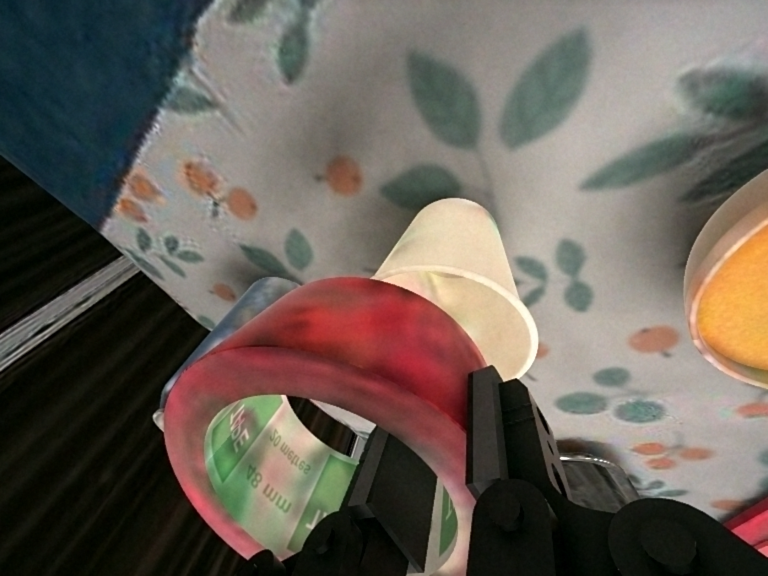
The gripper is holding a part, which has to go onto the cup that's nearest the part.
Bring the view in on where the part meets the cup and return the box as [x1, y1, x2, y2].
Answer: [140, 106, 610, 576]
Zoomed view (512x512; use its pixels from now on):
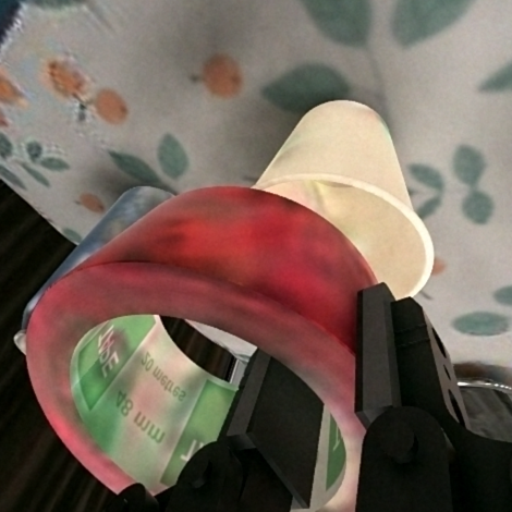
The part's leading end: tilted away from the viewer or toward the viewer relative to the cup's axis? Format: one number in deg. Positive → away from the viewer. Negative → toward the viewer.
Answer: 18
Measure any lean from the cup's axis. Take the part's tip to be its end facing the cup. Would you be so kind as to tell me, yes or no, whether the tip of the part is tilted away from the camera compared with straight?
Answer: Yes
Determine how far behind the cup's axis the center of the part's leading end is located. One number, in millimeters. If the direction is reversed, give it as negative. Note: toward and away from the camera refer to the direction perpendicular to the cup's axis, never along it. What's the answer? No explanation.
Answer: 21.3
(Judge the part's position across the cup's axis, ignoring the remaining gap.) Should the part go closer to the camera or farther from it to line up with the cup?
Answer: Closer
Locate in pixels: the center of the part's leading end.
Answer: (244,315)
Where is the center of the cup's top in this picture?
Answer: (320,258)
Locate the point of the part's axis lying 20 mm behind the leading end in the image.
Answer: (226,355)
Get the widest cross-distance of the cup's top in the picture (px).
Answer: 213 px
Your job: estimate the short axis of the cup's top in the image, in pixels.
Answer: 140 px
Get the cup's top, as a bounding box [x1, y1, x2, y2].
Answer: [223, 174, 433, 317]
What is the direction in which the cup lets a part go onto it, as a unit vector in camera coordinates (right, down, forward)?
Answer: [0.25, -0.63, 0.73]
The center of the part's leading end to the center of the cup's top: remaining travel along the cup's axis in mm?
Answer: 19.5 mm
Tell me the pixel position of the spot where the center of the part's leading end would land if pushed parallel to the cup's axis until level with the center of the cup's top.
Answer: (258,275)
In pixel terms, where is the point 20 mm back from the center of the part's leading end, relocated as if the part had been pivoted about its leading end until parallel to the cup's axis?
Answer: (227,367)
